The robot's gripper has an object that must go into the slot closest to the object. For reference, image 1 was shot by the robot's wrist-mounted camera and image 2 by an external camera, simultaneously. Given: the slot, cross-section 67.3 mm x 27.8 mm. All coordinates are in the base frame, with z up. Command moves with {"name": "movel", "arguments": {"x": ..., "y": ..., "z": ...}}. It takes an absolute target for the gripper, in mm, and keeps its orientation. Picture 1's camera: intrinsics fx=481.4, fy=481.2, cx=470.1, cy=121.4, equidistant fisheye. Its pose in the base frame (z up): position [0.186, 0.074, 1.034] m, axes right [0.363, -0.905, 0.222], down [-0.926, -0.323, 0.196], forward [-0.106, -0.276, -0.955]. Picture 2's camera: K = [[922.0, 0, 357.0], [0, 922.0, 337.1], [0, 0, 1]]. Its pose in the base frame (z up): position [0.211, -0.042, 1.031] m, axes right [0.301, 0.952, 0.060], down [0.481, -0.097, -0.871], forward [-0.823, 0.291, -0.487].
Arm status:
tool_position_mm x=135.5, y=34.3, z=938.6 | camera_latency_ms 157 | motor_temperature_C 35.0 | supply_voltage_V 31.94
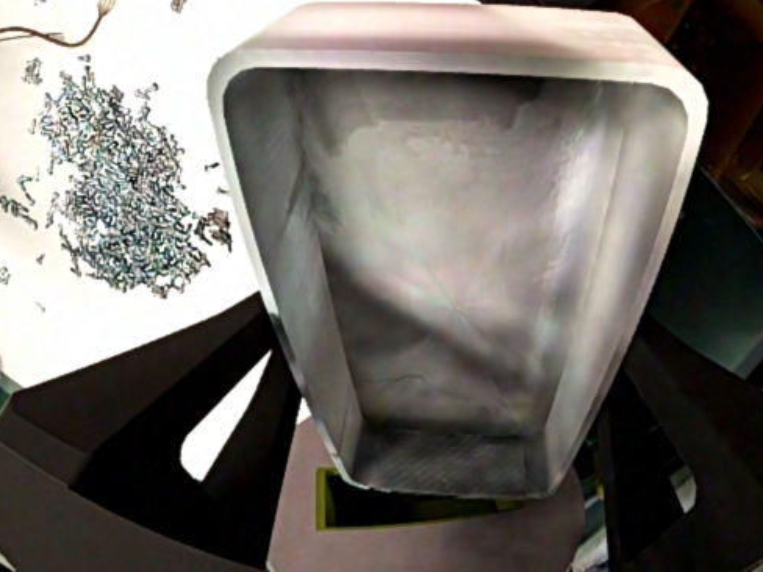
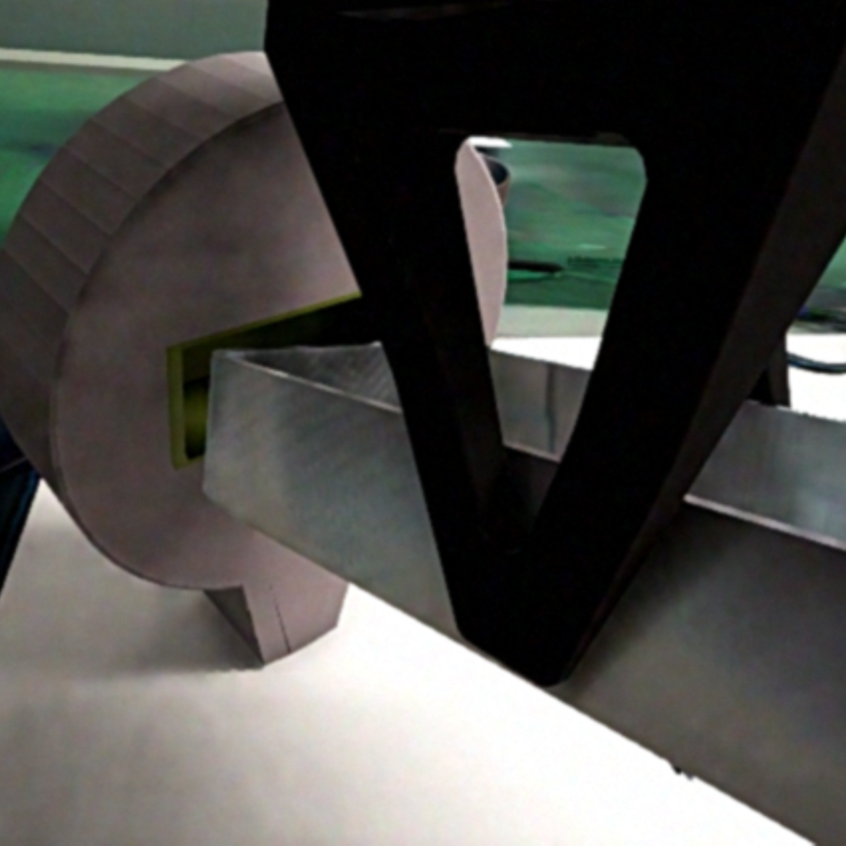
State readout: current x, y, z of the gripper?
x=135.5, y=34.3, z=938.6
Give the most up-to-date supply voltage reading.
31.94 V
